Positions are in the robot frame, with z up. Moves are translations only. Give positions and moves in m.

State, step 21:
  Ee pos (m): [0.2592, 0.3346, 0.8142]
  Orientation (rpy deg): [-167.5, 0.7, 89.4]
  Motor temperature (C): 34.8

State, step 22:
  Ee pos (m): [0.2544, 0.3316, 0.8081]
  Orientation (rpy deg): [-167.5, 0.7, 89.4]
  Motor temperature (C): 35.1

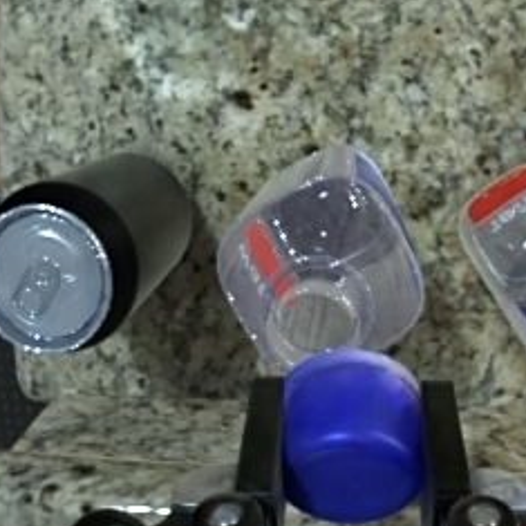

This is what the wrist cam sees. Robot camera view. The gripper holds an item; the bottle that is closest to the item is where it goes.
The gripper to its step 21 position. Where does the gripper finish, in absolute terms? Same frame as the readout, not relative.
[0.2592, 0.3346, 0.8142]
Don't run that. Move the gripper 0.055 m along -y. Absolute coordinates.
[0.2544, 0.2766, 0.8081]
